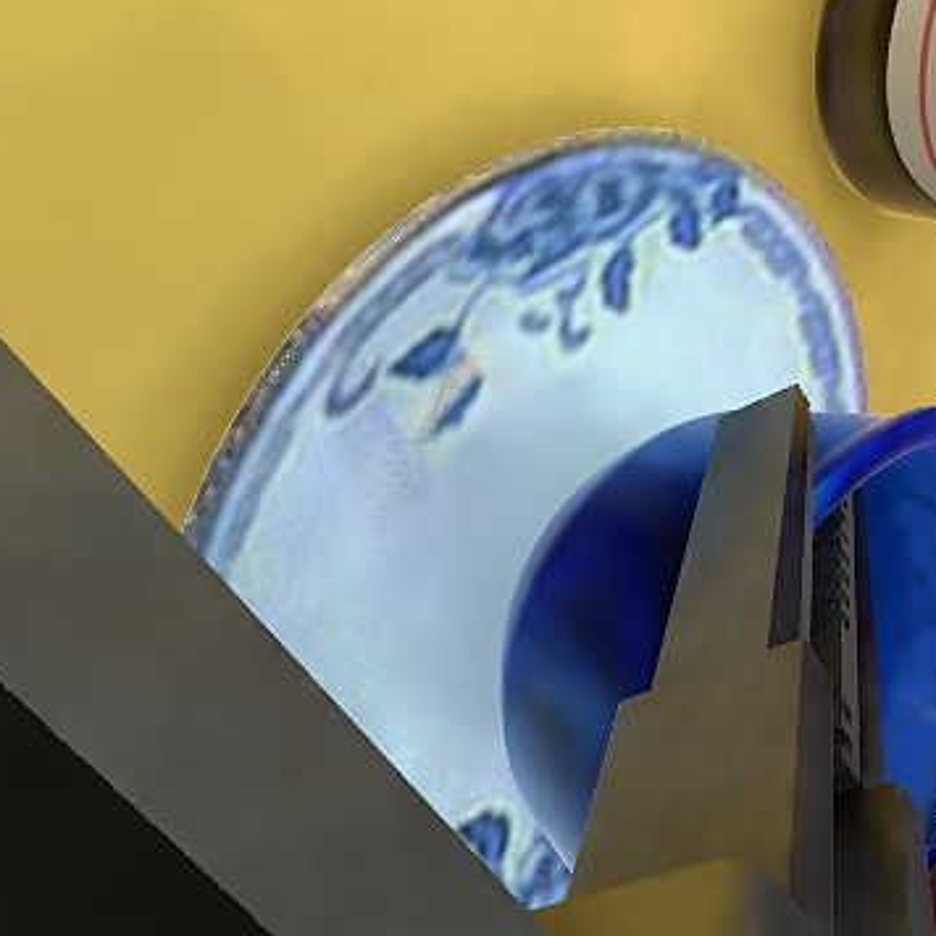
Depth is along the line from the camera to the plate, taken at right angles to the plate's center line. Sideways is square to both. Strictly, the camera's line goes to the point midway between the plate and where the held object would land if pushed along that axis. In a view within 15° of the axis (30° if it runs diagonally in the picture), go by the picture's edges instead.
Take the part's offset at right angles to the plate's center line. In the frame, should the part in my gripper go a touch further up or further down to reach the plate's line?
down
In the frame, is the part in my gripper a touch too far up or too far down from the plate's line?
up
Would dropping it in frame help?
Yes
